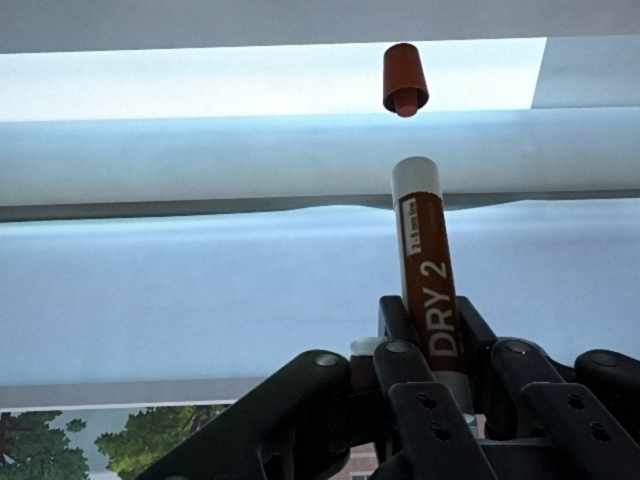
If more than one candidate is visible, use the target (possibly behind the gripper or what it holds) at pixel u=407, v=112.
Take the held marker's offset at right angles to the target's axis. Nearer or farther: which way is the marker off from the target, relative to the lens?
Nearer
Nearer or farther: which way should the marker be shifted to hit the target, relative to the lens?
Farther
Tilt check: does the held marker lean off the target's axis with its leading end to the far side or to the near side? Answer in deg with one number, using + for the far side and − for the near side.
14
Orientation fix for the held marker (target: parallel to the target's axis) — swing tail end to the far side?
Yes
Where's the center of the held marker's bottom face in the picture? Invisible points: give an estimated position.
(414, 171)
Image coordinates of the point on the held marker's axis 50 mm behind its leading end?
(428, 288)
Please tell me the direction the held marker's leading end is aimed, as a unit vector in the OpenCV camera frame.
[0.01, -0.83, 0.55]
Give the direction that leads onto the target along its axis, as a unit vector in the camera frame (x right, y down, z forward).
[-0.04, -0.94, 0.34]
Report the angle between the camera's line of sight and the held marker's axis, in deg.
49°
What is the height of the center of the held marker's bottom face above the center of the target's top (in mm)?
29 mm
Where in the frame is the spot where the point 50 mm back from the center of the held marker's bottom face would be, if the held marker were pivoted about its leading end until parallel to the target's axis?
(429, 301)
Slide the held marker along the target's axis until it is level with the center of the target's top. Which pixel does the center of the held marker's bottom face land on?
(406, 106)
